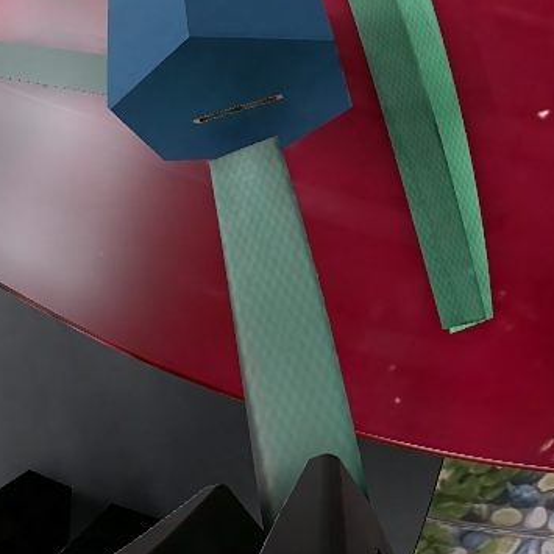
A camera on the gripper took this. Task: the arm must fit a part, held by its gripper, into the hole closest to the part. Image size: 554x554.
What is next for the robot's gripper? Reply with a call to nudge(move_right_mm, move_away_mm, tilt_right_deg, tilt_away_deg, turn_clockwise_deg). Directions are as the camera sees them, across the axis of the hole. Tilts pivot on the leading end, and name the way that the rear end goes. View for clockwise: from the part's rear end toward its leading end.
nudge(0.1, -6.7, 0, 15, 0)
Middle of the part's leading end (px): (243, 147)
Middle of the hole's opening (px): (237, 109)
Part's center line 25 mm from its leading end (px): (259, 246)
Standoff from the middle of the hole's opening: 0.0058 m
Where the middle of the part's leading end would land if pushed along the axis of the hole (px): (239, 124)
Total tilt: 15°
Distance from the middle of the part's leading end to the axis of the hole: 0.0067 m
